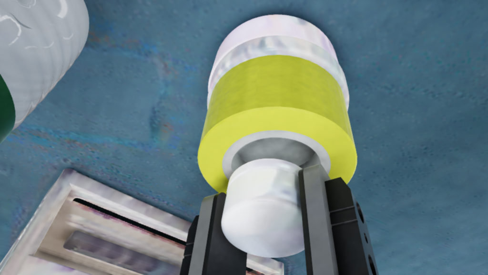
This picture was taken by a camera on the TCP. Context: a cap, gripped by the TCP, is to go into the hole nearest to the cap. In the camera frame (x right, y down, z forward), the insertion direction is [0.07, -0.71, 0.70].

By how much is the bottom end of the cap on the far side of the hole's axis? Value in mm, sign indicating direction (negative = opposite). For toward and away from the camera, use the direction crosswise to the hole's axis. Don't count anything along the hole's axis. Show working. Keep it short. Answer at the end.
Leading end at (270, 187), hole at (275, 168)
Gap along the axis ≈ 5.4 mm
Pushed straight in, it lands at (270, 175)
Its miss has a component of 7.6 px away from the camera
Scale that way ≈ 1.73 px/mm
Offset = 7.6 / 1.73 = 4.4 mm
=> 4.4

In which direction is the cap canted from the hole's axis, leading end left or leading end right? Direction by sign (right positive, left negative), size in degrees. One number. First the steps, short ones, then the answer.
Leading end at (270, 187)
10 mm back along its center line: (269, 210)
If it were straight, that would be at (270, 211)
The difference has a component of 0.7 px left
At about 2.99 px/mm, that's 0.7 / 2.99 = 0.2 mm
Its tail end leans asin(0.2 / 10) = 1° that way, so its leading end points right
=> 1

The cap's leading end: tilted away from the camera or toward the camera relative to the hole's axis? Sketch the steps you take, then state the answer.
If it were straight, the cap would be seen about 54° from end-on
It's seen about 48° from end-on
Its tail end leans 54 - 48 = 6° toward the camera, so its leading end points away from the camera
=> away

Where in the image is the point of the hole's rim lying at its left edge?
(231, 167)

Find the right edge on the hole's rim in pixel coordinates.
(320, 169)

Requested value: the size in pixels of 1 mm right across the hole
2.8

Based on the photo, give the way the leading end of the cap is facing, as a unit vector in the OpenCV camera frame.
[0.10, -0.64, 0.76]

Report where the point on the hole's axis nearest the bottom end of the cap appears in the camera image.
(275, 180)
